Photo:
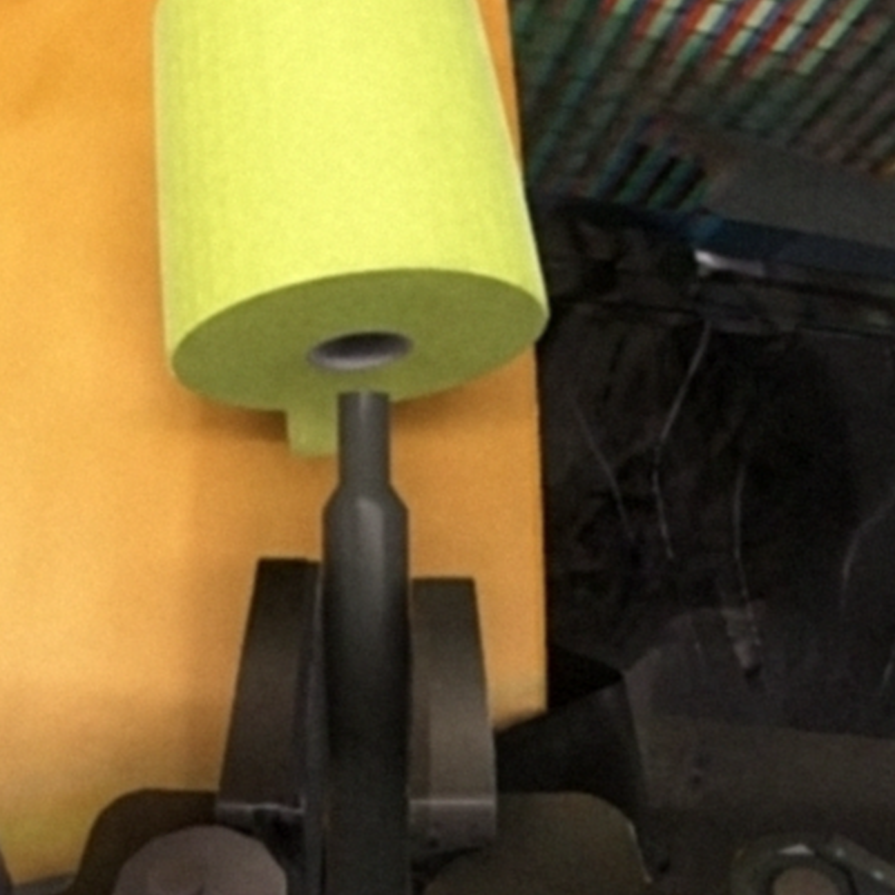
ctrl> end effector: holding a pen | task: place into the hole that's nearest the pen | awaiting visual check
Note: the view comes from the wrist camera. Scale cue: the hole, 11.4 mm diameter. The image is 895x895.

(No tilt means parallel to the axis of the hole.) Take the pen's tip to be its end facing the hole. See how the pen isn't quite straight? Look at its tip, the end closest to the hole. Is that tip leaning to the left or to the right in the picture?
Right

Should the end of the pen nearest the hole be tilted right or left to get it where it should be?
left

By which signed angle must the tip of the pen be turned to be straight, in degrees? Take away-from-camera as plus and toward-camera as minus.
+11°

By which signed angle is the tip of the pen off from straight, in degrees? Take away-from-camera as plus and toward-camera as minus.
-11°

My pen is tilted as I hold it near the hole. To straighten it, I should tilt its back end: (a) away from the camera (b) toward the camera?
b
